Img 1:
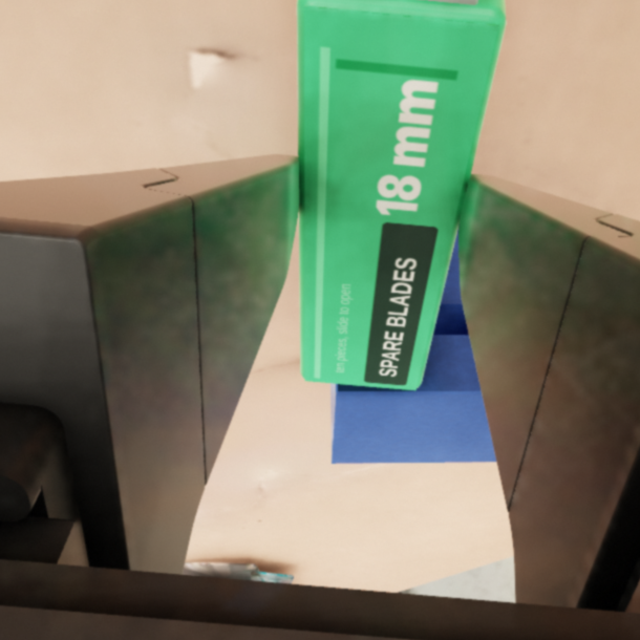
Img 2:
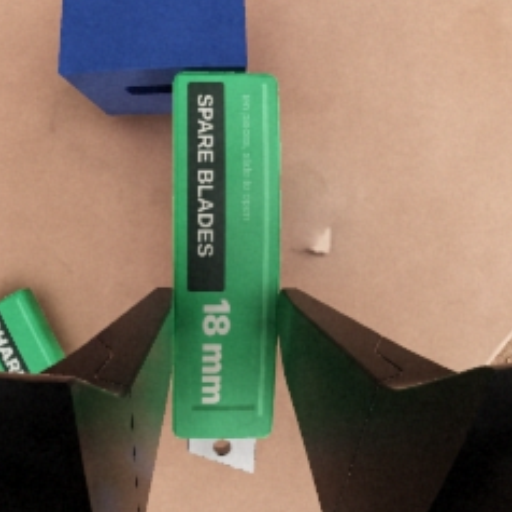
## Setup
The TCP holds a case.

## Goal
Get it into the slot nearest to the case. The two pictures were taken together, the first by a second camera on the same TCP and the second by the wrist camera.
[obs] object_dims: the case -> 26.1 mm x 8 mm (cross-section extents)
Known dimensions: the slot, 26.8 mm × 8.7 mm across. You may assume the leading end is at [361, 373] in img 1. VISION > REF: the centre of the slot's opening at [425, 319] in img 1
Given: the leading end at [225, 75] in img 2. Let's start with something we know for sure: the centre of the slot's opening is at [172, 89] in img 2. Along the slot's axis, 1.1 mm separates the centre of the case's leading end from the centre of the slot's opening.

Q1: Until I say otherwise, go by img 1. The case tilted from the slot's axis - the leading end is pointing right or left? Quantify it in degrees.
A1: 0°
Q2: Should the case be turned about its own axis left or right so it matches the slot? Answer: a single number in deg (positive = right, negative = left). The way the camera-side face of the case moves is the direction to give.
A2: +6
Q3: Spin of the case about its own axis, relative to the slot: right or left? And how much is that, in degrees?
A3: Left, 6°
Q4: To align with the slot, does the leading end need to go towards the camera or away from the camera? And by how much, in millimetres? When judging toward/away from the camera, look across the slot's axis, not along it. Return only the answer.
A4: Away, 17.9 mm
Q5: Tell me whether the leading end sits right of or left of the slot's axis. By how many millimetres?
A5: Left, 12.1 mm
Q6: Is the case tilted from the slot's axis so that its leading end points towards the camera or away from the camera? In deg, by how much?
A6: 0°
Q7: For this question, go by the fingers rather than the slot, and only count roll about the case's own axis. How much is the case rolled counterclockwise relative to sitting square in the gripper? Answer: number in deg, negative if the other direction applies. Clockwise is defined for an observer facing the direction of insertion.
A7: 0
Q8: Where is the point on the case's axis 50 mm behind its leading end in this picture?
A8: [378, 218]
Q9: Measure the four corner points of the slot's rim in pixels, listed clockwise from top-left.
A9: [366, 303], [480, 304], [484, 335], [367, 334]
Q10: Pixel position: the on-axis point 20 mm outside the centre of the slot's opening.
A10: [436, 264]
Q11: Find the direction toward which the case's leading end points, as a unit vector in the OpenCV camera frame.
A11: [-0.08, 0.57, 0.82]
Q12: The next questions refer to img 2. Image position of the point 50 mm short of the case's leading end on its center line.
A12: [226, 274]
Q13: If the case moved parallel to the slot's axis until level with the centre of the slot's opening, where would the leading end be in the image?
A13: [225, 71]
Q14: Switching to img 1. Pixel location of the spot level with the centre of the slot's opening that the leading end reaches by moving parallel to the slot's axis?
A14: [360, 376]
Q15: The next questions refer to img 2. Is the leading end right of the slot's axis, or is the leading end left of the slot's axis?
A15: Right
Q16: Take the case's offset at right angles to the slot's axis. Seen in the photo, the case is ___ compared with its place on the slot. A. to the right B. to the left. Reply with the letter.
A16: A
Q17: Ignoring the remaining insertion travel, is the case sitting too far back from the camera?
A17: No.
